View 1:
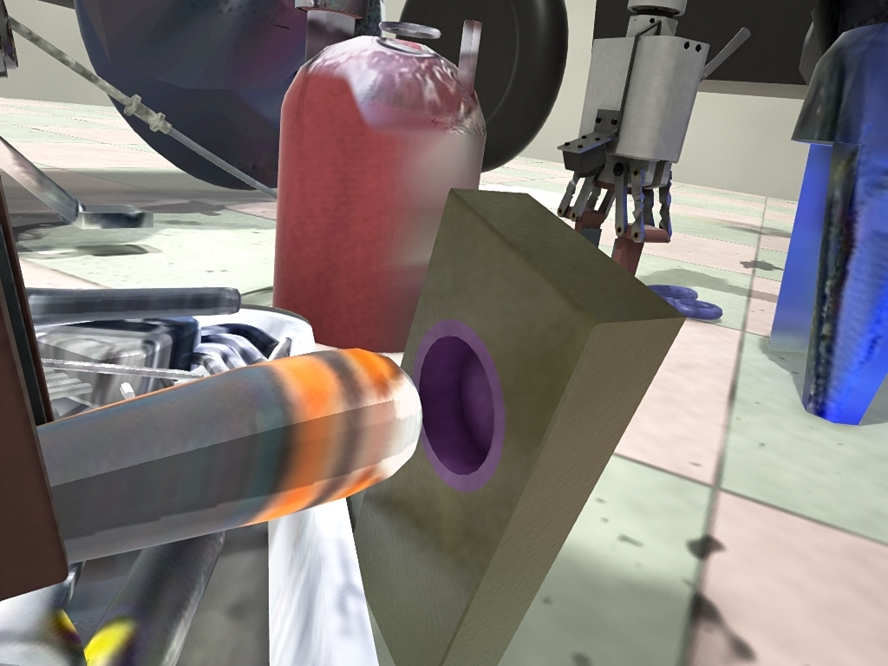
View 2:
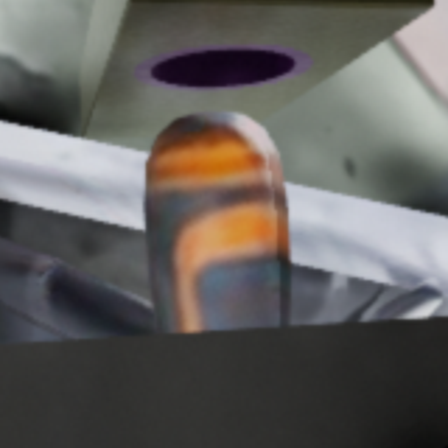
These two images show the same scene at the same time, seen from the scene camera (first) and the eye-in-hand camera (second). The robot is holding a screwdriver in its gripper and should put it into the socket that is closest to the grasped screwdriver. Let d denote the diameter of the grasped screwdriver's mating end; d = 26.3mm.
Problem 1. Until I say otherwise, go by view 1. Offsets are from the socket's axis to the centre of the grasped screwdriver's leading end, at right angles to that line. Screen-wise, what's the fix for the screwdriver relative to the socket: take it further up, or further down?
Take it further down on the screen.
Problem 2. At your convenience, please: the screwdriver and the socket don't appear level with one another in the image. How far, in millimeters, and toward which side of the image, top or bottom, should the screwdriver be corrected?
Toward the bottom, 2 mm
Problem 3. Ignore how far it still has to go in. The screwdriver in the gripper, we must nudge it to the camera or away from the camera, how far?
To the camera, 3 mm.
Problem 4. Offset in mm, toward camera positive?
-3 mm
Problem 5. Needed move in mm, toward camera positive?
3 mm
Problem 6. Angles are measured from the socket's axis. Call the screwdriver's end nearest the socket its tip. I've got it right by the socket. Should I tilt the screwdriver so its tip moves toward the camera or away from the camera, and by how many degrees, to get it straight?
Tip away from the camera, 3°
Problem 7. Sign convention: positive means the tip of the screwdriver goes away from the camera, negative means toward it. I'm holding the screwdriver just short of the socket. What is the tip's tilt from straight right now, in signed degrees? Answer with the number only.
-3
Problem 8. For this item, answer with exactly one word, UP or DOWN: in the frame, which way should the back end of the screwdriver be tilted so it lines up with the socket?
UP
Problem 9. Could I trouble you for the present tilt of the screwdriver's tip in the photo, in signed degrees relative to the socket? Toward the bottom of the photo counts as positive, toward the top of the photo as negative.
-6°
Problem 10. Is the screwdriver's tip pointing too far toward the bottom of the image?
No
